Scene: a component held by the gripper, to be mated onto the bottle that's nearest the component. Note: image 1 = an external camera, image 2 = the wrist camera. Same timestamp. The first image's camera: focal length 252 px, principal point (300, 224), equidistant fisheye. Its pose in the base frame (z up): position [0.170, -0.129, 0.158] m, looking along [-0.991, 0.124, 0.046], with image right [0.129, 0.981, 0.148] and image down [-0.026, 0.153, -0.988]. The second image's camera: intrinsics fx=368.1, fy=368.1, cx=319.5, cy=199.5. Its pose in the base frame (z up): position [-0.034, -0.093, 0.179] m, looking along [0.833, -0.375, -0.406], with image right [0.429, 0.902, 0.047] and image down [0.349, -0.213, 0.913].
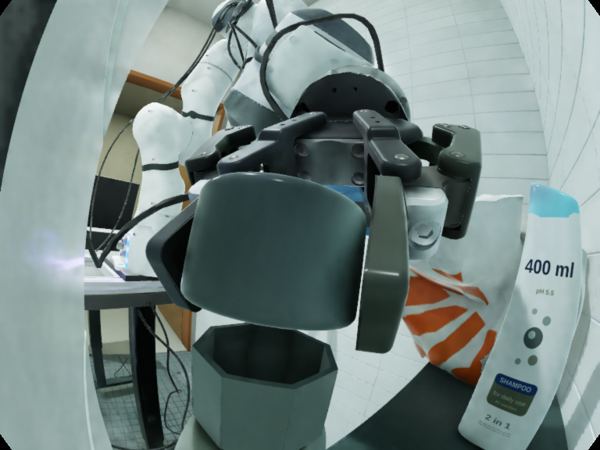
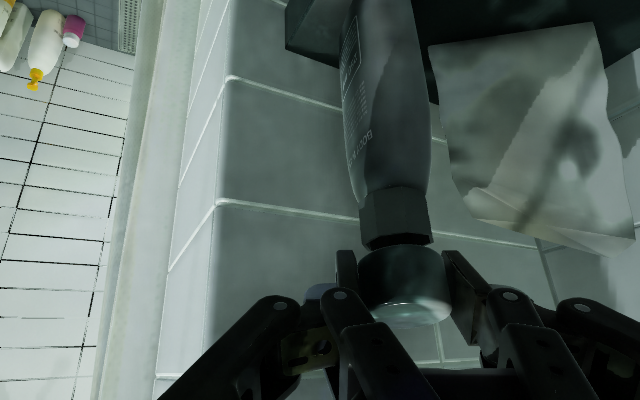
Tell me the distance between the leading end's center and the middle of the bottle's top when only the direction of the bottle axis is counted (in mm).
8.0

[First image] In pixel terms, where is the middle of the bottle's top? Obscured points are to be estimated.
(267, 348)

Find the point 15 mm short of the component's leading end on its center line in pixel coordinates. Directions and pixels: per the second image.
(403, 296)

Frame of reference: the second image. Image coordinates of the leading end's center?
(398, 261)

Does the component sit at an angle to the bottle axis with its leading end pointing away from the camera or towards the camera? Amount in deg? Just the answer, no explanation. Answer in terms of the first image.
10 degrees towards

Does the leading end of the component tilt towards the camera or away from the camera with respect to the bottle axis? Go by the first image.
Towards

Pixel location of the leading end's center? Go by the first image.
(267, 313)

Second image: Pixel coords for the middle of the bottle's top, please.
(398, 243)

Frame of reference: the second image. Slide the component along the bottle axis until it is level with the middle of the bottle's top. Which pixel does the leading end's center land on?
(396, 243)

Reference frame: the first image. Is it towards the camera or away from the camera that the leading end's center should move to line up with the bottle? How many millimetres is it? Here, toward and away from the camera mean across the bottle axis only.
0.3 mm towards

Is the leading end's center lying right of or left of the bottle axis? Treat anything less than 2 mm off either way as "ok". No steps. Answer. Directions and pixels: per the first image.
ok

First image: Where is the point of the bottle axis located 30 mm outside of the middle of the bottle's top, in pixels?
(287, 208)

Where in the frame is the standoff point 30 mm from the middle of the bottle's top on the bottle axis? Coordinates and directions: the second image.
(408, 315)

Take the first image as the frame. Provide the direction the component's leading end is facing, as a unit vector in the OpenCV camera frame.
[-0.16, 0.96, -0.22]

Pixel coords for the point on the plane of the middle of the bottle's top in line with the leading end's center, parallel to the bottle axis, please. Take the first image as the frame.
(263, 346)

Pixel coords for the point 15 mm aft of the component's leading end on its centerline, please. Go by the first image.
(279, 242)
